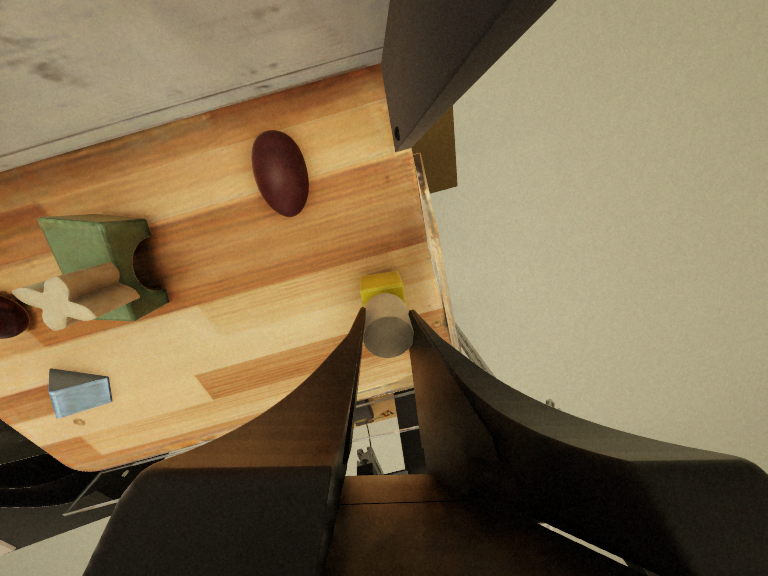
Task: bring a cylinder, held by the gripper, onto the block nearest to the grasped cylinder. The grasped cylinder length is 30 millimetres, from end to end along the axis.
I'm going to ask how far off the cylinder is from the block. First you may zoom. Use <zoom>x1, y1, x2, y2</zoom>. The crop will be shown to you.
<zoom>350, 270, 450, 370</zoom>
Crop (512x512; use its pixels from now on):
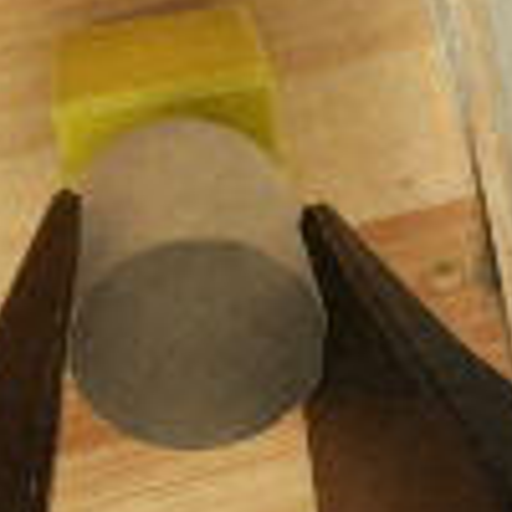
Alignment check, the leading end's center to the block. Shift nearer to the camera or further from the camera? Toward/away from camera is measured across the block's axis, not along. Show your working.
Leading end at (179, 215), block at (177, 185)
Gap along the axis ≈ 2.4 mm
Pushed straight on, it lands at (177, 206)
Its miss has a component of 20.7 px further from the camera
Scale that way ≈ 6.62 px/mm
Offset = 20.7 / 6.62 = 3.1 mm
=> nearer
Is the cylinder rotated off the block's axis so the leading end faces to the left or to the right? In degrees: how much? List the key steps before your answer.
Leading end at (179, 215)
20 mm back along its center line: (190, 299)
If it were straight, that would be at (195, 297)
The difference has a component of 4.4 px to the left
At about 8.59 px/mm, that's 4.4 / 8.59 = 0.5 mm
Its rear end leans asin(0.5 / 20) = 1° that way, so its leading end points to the right
=> 1° right
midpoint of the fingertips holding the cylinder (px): (180, 215)
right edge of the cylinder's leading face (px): (286, 195)
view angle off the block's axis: 27°
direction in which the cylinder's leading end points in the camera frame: [-0.06, -0.39, 0.92]
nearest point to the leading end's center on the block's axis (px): (179, 194)
